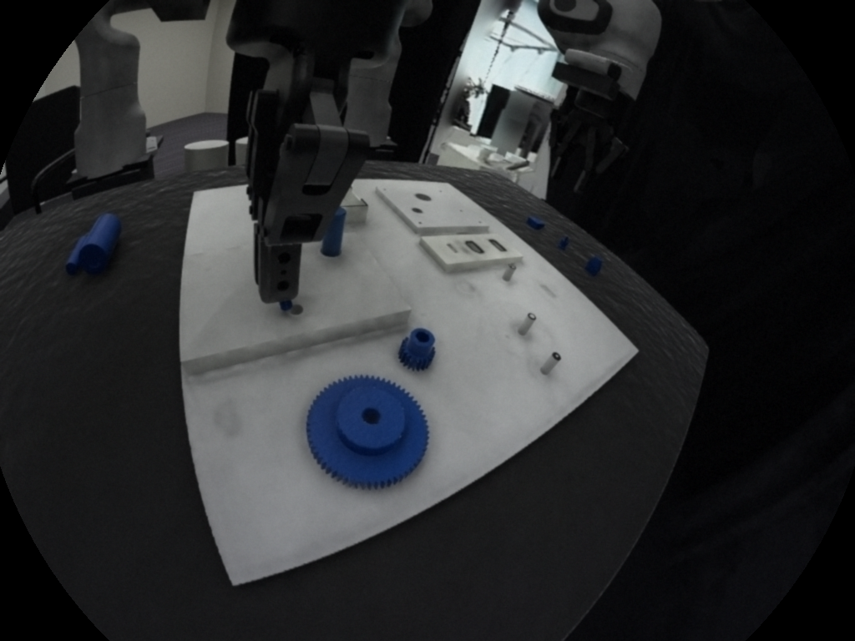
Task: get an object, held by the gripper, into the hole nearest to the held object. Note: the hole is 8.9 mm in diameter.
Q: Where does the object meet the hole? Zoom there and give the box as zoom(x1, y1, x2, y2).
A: zoom(230, 250, 330, 350)
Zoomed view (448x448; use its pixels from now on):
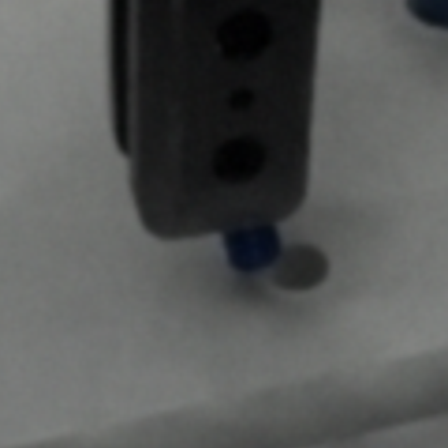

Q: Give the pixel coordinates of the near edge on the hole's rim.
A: (298,289)

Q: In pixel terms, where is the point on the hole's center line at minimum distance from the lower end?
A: (296,259)

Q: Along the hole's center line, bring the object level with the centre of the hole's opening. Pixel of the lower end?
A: (256,261)

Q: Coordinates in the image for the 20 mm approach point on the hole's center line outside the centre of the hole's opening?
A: (295,151)

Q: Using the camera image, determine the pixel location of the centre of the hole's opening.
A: (297,266)

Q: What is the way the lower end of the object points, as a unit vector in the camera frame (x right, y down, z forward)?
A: [-0.06, 0.73, 0.68]

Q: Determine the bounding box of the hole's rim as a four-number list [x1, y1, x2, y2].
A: [265, 243, 328, 289]

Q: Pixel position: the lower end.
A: (255,255)

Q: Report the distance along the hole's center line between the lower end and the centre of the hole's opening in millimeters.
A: 1.3 mm
